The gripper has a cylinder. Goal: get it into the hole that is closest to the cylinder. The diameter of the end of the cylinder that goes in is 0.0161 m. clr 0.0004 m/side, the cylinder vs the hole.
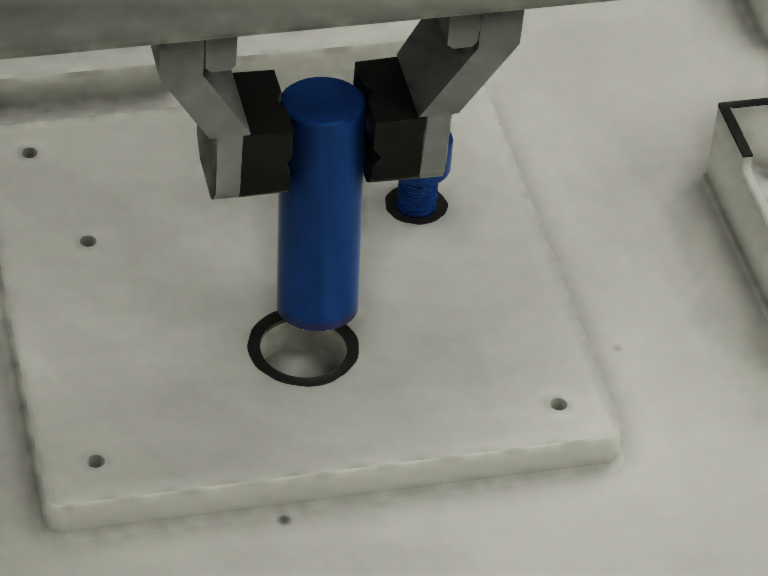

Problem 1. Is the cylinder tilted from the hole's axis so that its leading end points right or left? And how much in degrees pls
Right, 2°
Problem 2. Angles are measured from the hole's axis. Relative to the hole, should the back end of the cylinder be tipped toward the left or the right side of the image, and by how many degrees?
Toward the right side, 2 degrees
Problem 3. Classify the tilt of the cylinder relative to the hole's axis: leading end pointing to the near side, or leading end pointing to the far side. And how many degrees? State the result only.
Near side, 5°
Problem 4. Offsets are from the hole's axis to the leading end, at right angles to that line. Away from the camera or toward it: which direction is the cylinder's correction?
Toward the camera.
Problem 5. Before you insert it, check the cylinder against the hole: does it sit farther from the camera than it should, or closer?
Farther
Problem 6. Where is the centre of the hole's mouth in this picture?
(303, 346)
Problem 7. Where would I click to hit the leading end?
(317, 307)
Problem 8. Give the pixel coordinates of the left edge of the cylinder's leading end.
(276, 305)
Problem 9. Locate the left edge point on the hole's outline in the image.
(259, 344)
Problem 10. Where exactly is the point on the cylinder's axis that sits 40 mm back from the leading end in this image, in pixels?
(321, 141)
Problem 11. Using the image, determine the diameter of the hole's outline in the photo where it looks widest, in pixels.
87 px
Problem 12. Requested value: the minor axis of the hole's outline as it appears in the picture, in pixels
61 px
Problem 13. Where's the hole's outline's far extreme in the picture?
(305, 316)
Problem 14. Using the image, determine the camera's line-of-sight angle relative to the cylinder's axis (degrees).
51°
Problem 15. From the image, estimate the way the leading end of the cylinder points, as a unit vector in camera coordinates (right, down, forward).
[-0.03, 0.79, 0.62]
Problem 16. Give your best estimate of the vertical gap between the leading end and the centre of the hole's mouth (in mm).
6 mm
